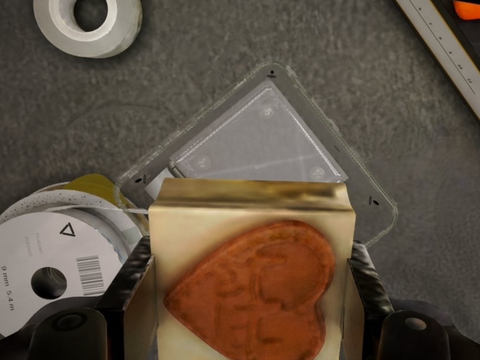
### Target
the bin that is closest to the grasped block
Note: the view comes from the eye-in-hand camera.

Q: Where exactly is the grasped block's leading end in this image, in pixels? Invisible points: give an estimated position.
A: (253,255)
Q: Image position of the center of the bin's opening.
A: (259,204)
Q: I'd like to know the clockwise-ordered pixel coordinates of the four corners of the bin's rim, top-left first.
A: (111,192), (274,59), (399,216), (245,337)
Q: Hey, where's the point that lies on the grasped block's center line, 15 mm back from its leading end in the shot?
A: (251,289)
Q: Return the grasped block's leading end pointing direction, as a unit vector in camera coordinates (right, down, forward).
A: [-0.04, -0.36, 0.93]
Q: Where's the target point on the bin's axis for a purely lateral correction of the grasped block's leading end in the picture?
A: (256,277)
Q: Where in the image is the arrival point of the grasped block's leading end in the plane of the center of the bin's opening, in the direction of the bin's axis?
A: (257,190)
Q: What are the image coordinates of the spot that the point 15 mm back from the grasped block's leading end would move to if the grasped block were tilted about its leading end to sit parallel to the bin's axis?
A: (252,279)
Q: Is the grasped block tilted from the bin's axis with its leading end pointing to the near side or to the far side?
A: Near side
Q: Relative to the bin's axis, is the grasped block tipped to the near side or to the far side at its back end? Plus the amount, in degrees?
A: Far side, 12 degrees
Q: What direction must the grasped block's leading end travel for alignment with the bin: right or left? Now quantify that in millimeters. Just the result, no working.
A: Right, 1.2 mm
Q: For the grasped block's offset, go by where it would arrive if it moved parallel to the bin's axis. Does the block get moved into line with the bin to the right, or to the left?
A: right
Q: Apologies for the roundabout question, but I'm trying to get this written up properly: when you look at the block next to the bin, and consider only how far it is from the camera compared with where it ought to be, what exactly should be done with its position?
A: Move it farther from the camera
